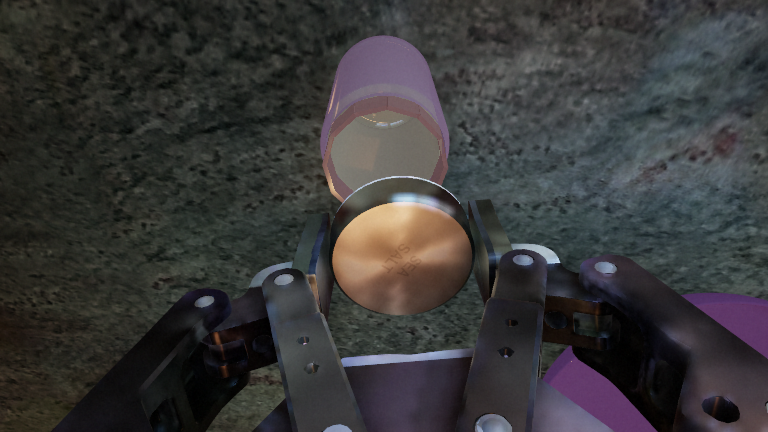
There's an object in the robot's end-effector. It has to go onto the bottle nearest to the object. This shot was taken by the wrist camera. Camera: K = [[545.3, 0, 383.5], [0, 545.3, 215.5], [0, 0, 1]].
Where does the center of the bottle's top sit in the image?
(385, 166)

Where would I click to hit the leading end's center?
(400, 236)

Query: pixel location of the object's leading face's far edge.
(402, 290)

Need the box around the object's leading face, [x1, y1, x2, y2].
[331, 175, 468, 290]

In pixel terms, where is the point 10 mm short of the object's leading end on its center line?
(401, 254)

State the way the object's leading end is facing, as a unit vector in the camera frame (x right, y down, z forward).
[-0.03, -0.52, 0.85]

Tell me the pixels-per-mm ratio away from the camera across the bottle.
3.0

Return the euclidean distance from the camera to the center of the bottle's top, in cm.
16.9 cm

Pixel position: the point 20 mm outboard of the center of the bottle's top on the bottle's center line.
(386, 196)

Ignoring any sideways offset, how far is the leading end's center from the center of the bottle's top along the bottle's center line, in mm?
3.7 mm

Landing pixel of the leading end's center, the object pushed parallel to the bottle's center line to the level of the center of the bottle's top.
(399, 230)

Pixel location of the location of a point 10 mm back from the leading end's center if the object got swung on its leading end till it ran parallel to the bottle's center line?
(401, 253)

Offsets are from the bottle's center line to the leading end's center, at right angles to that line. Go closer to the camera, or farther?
Closer.

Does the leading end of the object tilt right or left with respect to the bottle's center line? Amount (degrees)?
left, 1°
